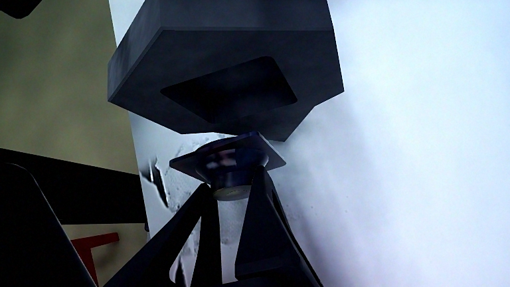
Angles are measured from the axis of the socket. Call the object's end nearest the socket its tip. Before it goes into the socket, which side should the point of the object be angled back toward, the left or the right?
It should be angled back toward the right.

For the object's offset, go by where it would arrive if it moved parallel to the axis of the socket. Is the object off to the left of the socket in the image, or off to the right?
It's off to the left.

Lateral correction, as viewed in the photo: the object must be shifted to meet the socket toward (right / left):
Right

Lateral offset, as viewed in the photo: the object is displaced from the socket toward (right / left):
Left

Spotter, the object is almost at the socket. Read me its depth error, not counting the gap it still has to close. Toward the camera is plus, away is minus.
-35 mm

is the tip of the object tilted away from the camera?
yes

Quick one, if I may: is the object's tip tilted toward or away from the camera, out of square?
Away

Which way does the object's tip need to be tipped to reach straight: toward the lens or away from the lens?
Toward the lens, by 9°.
